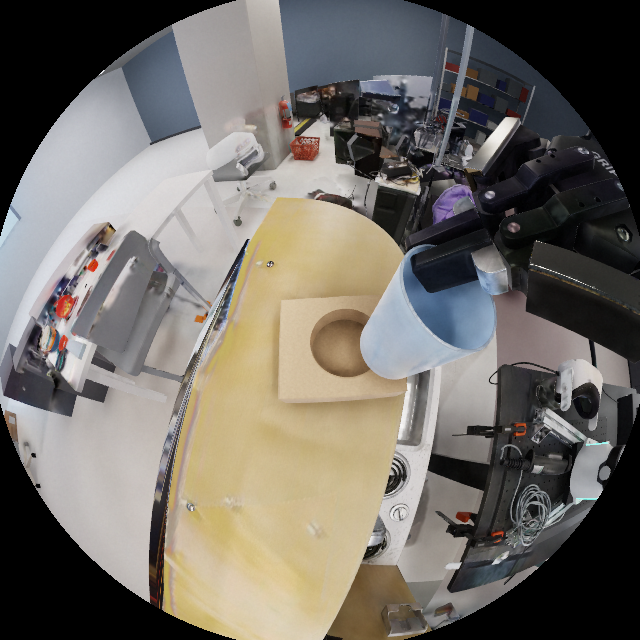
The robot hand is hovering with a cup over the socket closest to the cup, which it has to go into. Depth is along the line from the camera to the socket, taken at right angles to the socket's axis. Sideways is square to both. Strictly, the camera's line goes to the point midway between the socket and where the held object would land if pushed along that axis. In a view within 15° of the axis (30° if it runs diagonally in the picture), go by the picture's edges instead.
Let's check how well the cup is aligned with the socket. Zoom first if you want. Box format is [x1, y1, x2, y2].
[250, 200, 510, 460]
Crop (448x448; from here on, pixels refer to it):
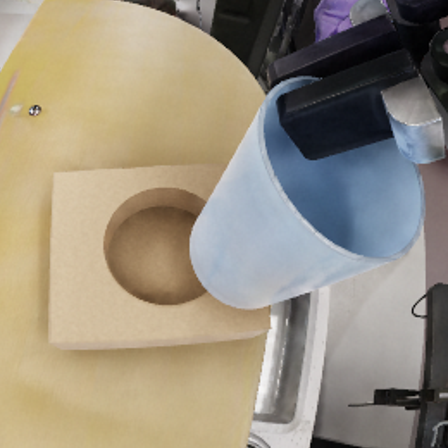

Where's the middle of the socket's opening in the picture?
x=166, y=243

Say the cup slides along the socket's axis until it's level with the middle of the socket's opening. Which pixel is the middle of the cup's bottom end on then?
x=240, y=256

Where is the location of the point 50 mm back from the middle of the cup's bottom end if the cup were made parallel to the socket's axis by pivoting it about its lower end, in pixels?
x=289, y=185

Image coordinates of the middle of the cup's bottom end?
x=243, y=252

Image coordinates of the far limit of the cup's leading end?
x=259, y=206

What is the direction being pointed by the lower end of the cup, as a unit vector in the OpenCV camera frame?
[-0.12, 0.42, 0.90]

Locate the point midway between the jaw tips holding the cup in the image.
x=284, y=111

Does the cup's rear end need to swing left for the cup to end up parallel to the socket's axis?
yes

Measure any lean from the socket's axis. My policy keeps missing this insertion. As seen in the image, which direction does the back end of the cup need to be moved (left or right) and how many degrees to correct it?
Left, 9.1 degrees

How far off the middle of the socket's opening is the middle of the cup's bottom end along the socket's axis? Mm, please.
4.0 mm

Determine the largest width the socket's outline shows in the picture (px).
125 px

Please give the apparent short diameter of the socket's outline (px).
117 px

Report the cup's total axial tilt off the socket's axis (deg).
9.8 deg
